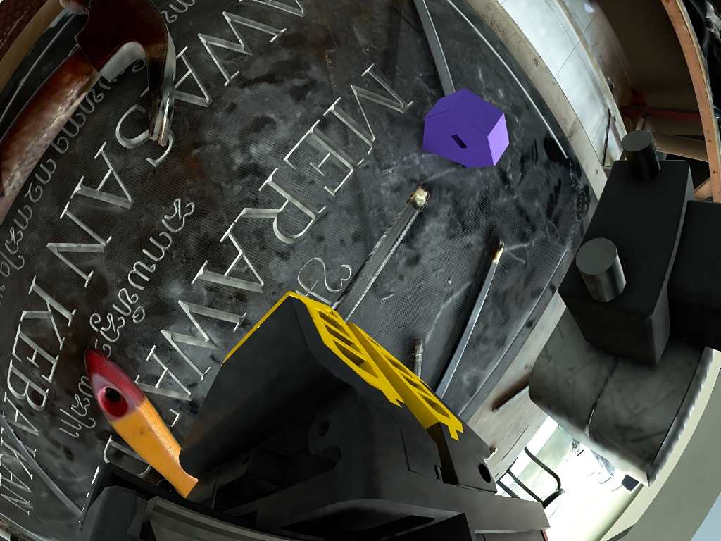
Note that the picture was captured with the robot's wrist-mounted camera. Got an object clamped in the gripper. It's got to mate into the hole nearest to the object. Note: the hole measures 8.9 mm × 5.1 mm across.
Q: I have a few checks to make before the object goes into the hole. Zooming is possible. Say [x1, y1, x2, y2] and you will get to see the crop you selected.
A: [340, 120, 490, 270]
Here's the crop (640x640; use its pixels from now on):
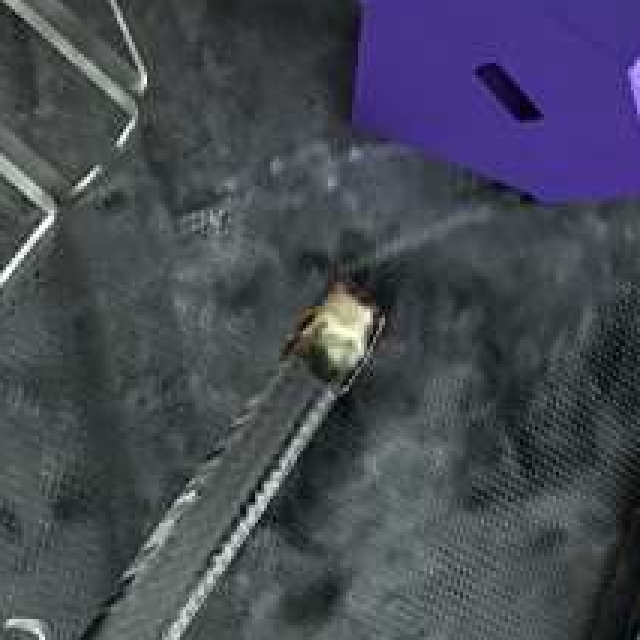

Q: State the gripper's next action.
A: Swing the object's tail end 9° away from the camera, pivoting on its leading end. Roll it 3° clockwise, as seen from its tail end. Shift the object 4.6 mm away from the camera. Then slide it straight in.

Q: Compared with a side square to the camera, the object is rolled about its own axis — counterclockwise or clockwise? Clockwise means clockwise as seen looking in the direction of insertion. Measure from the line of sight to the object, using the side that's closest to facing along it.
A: Clockwise

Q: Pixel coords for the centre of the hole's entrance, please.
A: (507,93)

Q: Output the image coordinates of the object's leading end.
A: (364,296)

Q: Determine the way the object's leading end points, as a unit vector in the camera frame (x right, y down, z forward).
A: [0.56, -0.81, 0.19]

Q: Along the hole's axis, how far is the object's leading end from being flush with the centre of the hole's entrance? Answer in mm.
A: 32.6 mm

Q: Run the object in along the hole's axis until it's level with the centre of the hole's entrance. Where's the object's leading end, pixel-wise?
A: (523,78)
